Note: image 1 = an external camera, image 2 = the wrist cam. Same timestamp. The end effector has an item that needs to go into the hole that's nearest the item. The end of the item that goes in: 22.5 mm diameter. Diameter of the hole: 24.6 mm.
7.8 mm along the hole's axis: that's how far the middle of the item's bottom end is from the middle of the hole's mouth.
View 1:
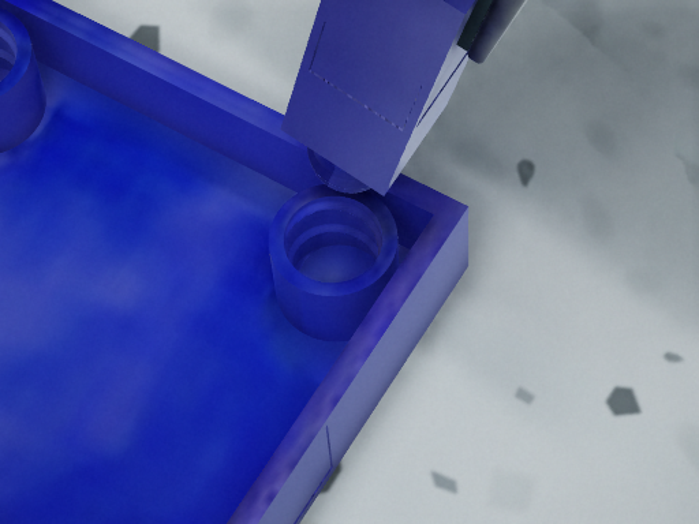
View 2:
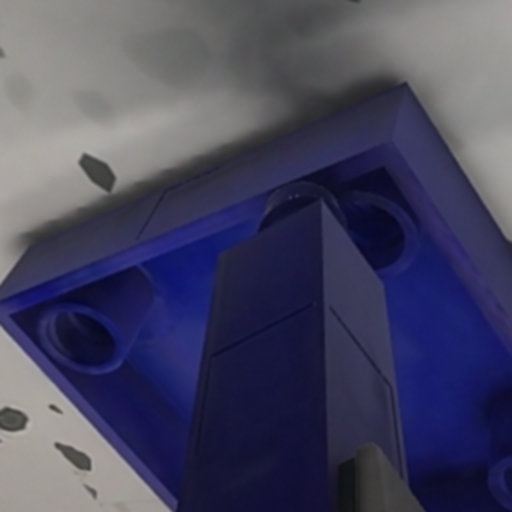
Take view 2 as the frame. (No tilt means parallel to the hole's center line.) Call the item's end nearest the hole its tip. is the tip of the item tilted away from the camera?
yes
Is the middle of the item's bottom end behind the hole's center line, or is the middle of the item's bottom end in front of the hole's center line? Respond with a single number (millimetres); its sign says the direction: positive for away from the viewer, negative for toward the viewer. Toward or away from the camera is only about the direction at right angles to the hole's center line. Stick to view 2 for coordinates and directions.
-8.6
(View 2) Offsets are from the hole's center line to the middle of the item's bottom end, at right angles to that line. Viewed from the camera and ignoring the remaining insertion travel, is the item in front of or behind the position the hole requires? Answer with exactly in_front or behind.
in_front
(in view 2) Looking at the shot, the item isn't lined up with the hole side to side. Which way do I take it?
Right
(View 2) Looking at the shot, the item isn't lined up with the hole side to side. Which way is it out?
Left
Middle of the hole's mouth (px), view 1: (333, 239)
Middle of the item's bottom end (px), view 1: (348, 156)
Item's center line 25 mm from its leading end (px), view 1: (364, 117)
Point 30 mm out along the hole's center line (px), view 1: (326, 178)
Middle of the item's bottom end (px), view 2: (302, 212)
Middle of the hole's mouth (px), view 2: (361, 237)
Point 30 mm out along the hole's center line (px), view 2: (342, 313)
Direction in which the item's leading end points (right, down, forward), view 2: [-0.03, -0.38, 0.93]
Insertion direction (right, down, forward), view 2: [0.19, -0.46, 0.87]
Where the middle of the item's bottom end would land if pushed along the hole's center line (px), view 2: (308, 195)
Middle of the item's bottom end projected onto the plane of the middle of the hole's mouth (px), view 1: (349, 172)
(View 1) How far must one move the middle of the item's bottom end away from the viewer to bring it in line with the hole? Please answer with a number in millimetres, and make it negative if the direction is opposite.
-19.1
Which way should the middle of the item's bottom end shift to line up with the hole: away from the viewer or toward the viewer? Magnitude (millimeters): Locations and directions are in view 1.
19.1 mm toward
